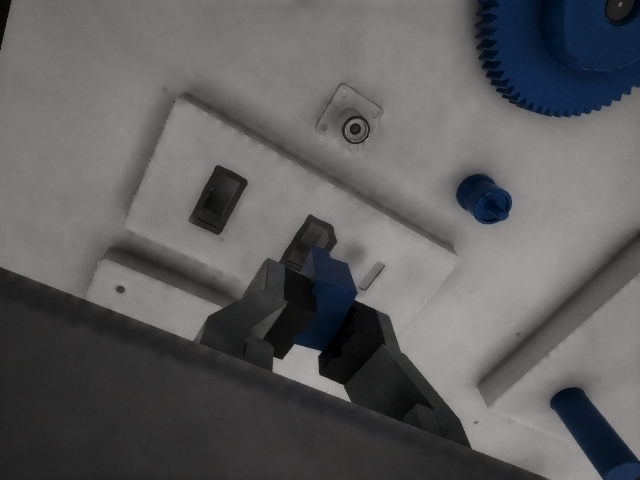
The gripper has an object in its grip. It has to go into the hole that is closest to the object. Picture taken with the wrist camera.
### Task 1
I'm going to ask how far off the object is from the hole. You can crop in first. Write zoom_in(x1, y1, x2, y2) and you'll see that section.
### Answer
zoom_in(230, 150, 420, 340)
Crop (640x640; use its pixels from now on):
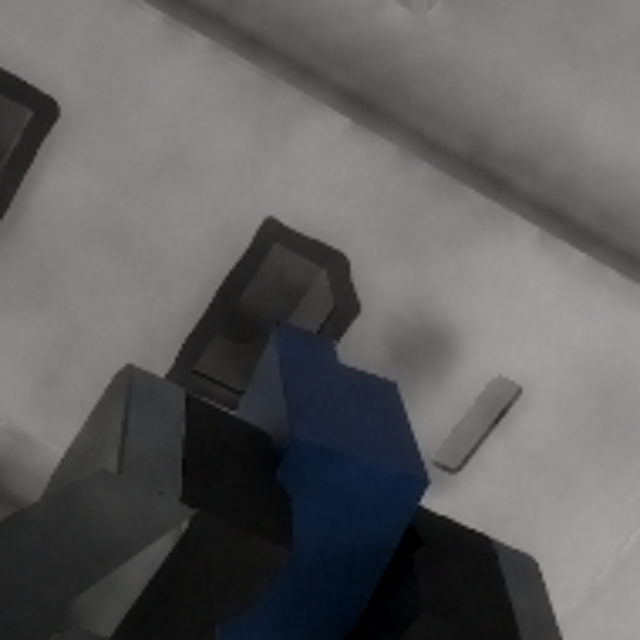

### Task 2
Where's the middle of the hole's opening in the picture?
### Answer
[270, 328]

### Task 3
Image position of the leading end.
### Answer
[281, 404]

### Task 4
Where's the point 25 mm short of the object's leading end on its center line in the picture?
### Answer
[307, 550]

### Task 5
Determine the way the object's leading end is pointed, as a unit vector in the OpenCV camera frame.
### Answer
[-0.10, -0.41, 0.91]

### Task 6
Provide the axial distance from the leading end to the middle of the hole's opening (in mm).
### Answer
15.7 mm

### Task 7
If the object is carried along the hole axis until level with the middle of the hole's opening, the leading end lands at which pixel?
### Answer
[274, 327]

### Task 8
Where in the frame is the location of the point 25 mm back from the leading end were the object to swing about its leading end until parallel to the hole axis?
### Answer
[297, 566]

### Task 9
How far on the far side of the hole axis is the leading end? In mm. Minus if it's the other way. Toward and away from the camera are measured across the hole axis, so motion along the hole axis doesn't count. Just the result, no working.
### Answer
0.0

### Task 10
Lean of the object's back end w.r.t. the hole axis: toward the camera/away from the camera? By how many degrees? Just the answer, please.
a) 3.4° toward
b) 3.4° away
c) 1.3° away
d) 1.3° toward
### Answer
a

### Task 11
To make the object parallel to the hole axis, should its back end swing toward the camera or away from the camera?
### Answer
away

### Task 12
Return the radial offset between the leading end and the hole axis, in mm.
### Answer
0.5 mm
